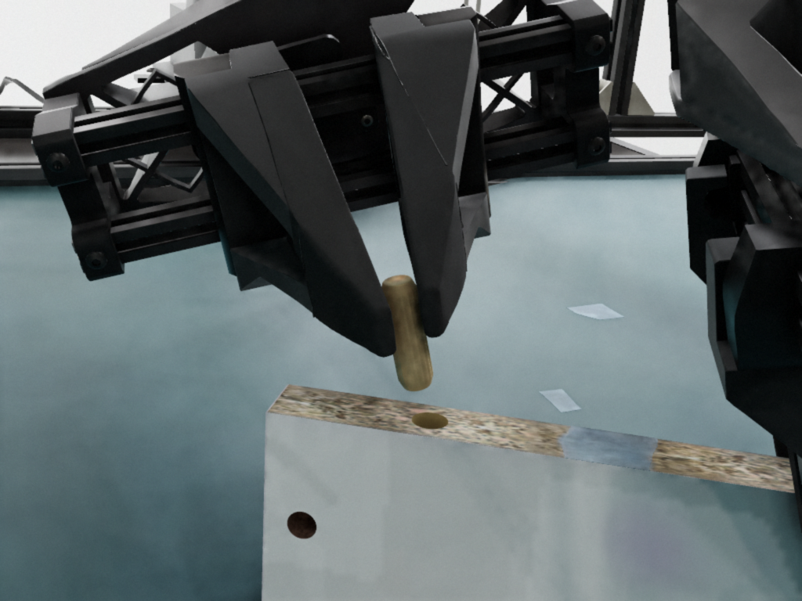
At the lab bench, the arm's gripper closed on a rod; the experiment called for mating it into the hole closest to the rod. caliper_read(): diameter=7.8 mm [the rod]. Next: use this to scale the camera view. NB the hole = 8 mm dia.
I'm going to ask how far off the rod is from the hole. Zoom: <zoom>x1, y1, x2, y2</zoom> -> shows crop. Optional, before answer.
<zoom>260, 230, 500, 470</zoom>
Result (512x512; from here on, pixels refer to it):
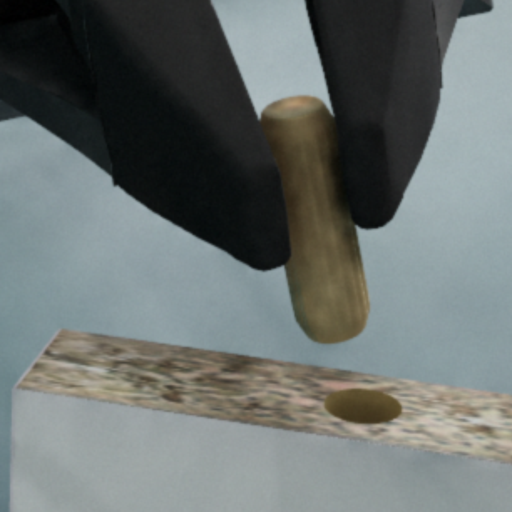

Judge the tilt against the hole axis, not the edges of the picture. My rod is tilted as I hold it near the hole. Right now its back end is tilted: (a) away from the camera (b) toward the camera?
b

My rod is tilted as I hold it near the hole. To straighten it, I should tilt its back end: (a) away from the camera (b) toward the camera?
a

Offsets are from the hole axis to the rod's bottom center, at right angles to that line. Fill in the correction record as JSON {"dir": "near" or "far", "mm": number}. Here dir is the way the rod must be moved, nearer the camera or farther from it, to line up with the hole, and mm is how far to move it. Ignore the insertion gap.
{"dir": "near", "mm": 1.0}

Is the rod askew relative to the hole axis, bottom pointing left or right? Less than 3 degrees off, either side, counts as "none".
right

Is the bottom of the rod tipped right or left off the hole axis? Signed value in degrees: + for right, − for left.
15
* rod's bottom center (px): [336, 330]
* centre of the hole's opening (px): [362, 406]
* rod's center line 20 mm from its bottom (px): [301, 151]
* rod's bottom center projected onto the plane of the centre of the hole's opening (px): [330, 399]
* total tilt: 15 degrees
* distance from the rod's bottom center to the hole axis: 0.35 cm
